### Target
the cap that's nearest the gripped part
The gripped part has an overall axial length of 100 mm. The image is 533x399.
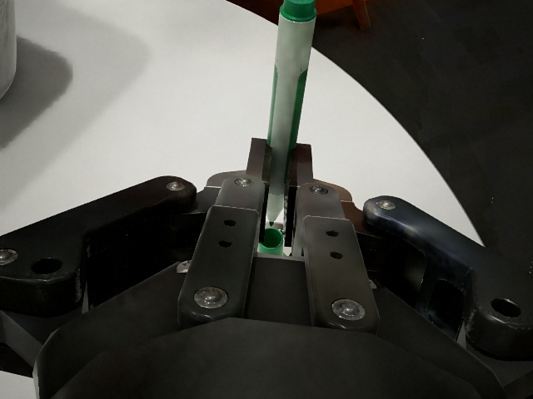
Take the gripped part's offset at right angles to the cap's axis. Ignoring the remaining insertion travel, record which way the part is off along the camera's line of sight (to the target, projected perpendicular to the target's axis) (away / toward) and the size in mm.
Away, 2 mm
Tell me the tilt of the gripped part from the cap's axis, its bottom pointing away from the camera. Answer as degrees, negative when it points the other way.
-8.8
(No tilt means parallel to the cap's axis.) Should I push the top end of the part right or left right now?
Left
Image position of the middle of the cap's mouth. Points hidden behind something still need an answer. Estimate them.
(270, 238)
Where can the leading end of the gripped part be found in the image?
(270, 226)
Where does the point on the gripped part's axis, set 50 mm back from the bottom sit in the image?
(282, 135)
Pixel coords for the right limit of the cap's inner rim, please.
(281, 238)
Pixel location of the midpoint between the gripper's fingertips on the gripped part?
(278, 167)
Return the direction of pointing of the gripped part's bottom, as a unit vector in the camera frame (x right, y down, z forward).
[-0.07, 0.67, 0.74]
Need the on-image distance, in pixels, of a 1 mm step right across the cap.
2.4
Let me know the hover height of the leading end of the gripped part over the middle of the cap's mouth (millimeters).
5 mm
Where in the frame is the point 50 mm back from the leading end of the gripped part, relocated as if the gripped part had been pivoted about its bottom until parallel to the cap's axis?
(270, 151)
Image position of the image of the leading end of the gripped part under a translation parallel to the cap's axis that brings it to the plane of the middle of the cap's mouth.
(271, 233)
